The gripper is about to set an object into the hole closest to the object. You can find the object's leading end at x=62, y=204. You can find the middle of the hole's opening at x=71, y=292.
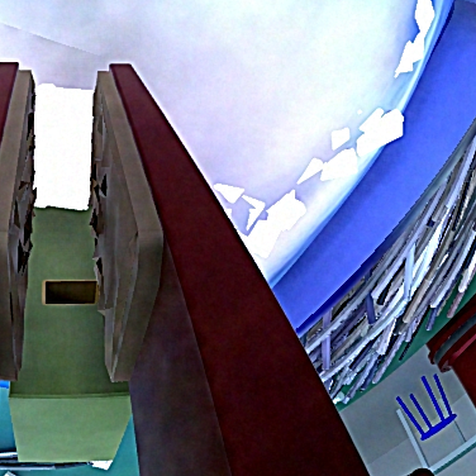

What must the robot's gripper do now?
Tilt the object's rear end 11.8 deg towards the camera, pivoting on its leading end. Twist it 16.7 deg counterclockwise, as seen from its rear end. Move the object 2.4 mm right and 3.2 mm towards the camera. Then guide it straight in.

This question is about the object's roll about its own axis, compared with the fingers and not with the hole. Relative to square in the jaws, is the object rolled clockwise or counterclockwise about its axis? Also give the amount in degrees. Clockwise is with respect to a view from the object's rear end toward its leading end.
15.9 deg clockwise

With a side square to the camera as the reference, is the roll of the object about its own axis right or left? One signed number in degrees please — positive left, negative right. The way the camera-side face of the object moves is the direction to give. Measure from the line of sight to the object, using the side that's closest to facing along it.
14.1
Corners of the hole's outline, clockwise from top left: x=44, y=281, x=97, y=280, x=100, y=303, x=44, y=304
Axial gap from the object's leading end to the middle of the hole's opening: 20.0 mm
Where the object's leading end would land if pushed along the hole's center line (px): x=60, y=280
